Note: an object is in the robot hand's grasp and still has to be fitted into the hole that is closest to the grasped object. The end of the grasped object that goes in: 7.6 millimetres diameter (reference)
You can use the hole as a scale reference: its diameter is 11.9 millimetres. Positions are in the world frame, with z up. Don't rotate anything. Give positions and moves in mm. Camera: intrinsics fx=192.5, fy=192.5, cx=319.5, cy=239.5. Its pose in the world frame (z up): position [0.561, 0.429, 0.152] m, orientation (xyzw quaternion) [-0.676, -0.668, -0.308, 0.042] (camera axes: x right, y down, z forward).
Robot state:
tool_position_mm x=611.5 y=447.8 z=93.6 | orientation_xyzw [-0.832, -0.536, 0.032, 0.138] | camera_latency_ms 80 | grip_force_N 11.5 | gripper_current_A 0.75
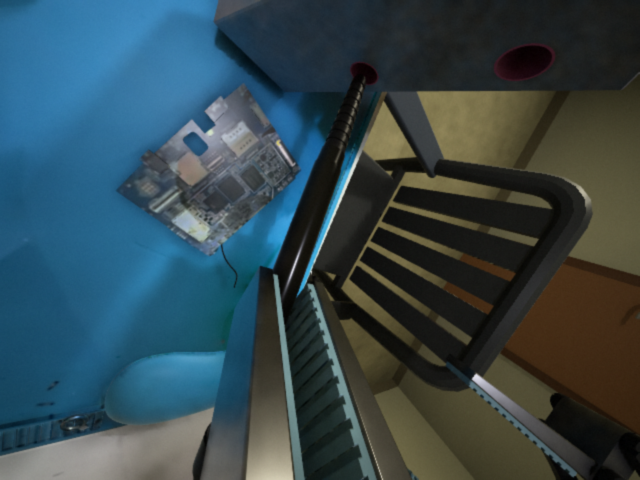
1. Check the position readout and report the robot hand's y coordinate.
447.8 mm
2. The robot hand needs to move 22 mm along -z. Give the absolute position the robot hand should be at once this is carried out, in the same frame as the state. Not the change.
x=611.5 y=447.8 z=71.6
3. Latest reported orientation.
[-0.832, -0.536, 0.032, 0.138]
